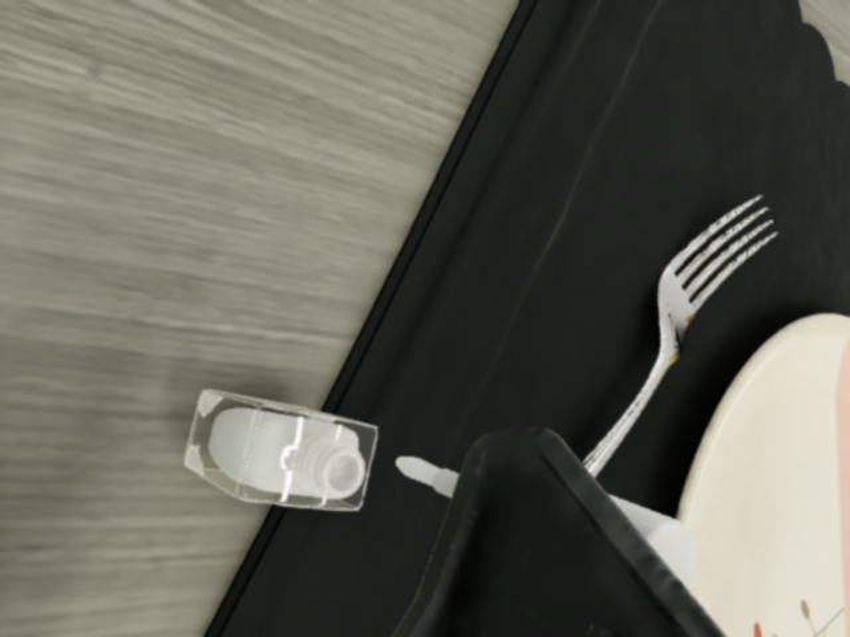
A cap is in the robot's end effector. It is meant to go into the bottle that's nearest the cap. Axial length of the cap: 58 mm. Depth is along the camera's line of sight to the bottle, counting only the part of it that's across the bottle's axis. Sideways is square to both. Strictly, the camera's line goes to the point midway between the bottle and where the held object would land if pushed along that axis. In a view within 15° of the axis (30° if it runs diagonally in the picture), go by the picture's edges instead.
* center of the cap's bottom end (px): [400, 461]
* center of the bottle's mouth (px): [344, 473]
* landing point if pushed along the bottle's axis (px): [355, 446]

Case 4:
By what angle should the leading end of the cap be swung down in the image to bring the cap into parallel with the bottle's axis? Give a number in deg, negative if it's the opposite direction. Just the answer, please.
3

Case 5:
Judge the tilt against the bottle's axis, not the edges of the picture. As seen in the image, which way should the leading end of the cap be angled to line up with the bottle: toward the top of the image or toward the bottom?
bottom

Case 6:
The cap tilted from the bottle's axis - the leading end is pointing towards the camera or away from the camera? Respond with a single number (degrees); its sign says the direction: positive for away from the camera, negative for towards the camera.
-3

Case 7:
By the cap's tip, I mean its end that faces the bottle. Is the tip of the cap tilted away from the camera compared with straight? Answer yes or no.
no
